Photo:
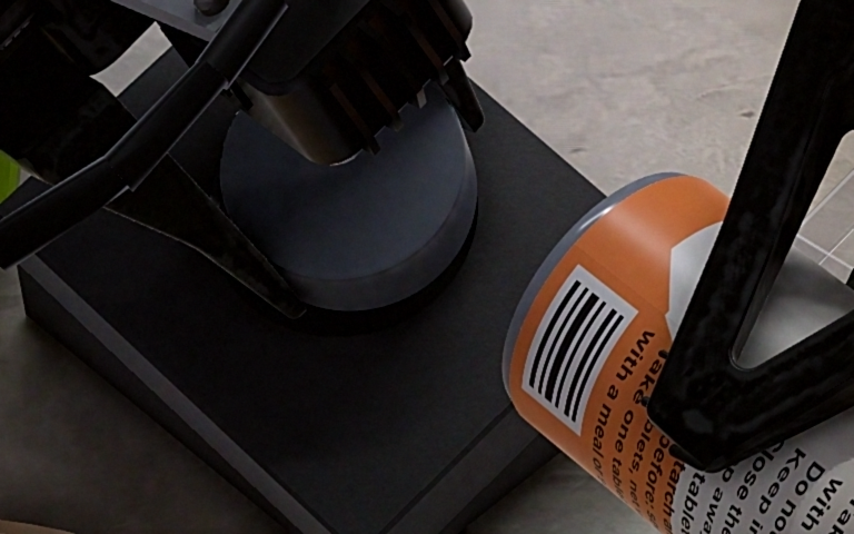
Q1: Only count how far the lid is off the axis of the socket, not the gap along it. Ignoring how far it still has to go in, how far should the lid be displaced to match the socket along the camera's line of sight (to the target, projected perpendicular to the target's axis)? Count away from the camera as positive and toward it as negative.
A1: +1.3 mm
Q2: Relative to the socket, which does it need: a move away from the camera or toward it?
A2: away
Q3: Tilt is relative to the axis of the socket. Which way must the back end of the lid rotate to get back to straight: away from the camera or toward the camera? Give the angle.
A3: Away from the camera, 2.1°
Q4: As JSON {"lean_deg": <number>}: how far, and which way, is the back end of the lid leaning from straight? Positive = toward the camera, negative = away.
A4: {"lean_deg": 2.1}
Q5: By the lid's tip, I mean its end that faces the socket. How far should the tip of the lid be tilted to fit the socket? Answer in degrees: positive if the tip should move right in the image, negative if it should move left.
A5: -3.7°
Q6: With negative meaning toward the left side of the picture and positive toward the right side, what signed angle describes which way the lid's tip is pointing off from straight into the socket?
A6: +3.7°
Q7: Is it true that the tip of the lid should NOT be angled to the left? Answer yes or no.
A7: no
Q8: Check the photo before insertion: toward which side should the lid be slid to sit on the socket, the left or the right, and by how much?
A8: The left, 3.2 mm
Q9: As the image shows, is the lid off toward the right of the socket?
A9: Yes
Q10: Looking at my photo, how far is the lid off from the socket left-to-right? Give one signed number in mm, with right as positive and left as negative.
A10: +3.2 mm
